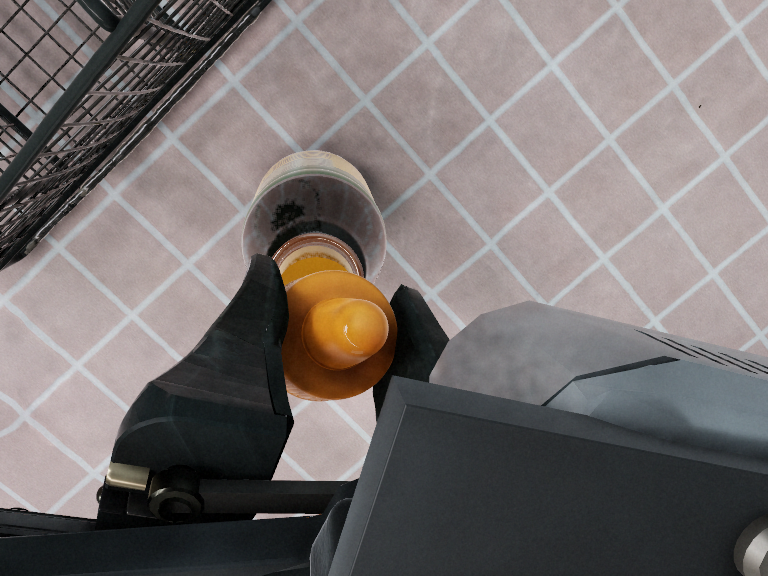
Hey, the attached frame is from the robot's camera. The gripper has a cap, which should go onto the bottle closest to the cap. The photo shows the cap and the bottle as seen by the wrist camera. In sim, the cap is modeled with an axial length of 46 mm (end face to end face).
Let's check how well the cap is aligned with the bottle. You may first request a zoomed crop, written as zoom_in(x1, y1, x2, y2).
zoom_in(100, 170, 500, 570)
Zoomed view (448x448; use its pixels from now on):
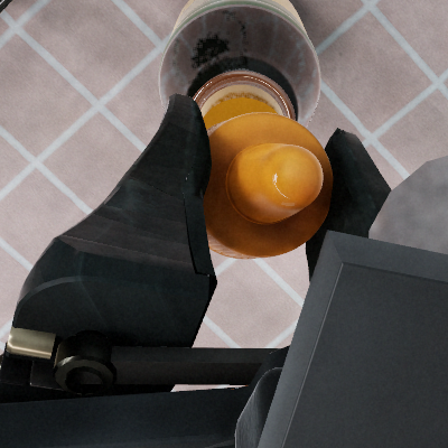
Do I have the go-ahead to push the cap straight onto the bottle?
No. Tilt the cap's rear end 11° left and 22° away from the camera, pivoting on its leading end. Shift the cap 1.7 mm away from the camera. Then guide it straight on.
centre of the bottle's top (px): (241, 143)
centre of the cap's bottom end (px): (246, 188)
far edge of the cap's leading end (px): (253, 258)
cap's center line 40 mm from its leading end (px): (288, 178)
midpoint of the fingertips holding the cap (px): (256, 145)
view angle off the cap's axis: 11°
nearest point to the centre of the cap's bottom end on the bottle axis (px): (243, 195)
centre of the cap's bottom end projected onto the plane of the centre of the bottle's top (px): (244, 137)
